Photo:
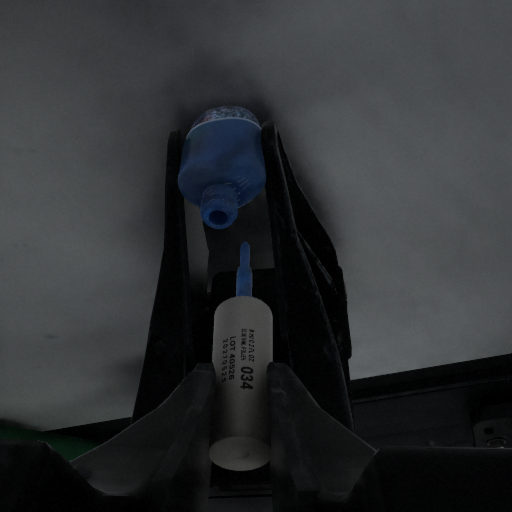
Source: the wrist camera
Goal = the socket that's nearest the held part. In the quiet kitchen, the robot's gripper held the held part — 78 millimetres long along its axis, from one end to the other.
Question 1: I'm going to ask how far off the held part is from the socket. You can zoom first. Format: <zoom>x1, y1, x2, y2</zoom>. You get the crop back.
<zoom>150, 170, 300, 320</zoom>
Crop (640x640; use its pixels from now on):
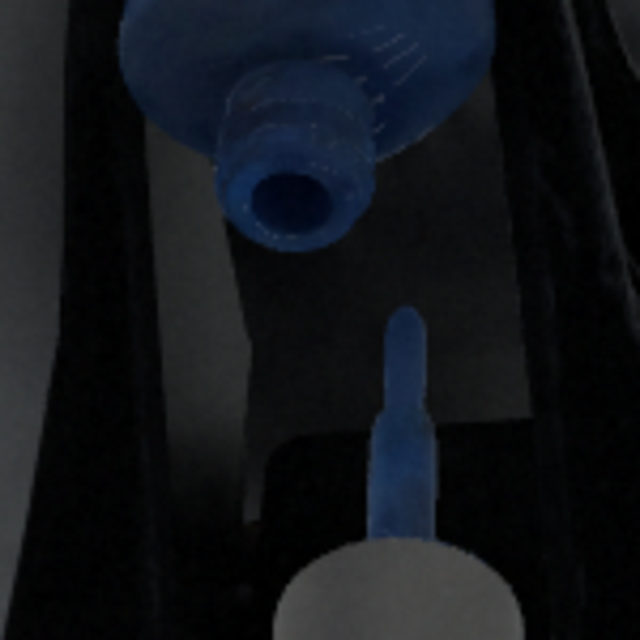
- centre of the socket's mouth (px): x=291, y=204
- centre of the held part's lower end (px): x=406, y=312
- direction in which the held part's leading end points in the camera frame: [0.00, -0.63, 0.77]
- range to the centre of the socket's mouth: 18.6 cm
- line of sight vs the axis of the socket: 43°
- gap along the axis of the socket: 5.8 mm
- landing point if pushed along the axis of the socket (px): x=407, y=261

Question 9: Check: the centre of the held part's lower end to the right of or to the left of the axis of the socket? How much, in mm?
9.4 mm right

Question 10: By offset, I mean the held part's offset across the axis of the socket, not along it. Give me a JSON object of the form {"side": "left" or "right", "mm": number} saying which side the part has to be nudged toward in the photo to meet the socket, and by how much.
{"side": "left", "mm": 9.4}

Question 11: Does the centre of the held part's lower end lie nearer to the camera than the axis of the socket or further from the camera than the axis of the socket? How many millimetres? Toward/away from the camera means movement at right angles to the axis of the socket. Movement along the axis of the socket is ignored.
5.5 mm further

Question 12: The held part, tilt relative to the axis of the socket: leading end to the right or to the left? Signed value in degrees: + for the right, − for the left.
0

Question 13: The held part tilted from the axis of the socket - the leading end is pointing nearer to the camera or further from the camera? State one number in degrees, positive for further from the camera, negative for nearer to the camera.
+8
